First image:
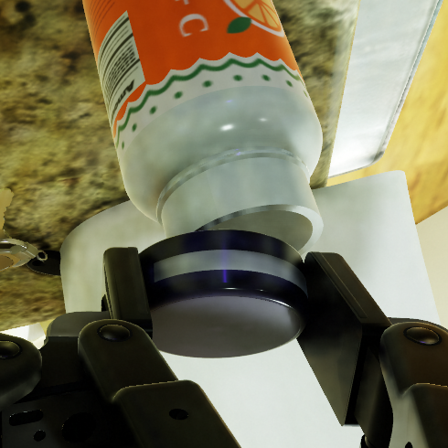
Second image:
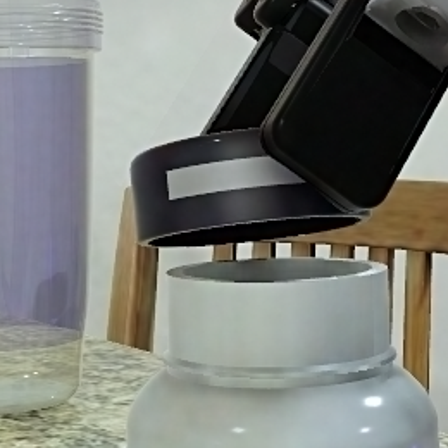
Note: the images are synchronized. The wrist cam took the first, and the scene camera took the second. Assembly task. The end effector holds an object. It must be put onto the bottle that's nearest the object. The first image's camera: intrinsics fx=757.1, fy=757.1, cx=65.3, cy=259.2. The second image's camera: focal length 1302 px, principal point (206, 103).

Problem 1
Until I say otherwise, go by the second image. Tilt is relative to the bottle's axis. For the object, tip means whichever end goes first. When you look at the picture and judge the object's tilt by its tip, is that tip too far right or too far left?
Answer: The tip is too far right.

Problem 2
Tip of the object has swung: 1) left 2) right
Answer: 2

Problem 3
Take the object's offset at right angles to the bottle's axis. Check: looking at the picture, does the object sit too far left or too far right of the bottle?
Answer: Too far left

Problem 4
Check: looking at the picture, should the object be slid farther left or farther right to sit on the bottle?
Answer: Farther right

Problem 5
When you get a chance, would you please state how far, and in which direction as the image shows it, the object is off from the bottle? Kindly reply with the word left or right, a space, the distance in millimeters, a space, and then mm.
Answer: left 3.4 mm

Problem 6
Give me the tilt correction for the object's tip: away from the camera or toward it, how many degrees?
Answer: Away from the camera, 10°

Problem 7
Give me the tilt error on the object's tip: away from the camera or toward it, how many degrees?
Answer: Toward the camera, 10°

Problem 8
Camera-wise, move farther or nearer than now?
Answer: Nearer

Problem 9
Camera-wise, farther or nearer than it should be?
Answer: Farther

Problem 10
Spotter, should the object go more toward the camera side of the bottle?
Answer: Yes
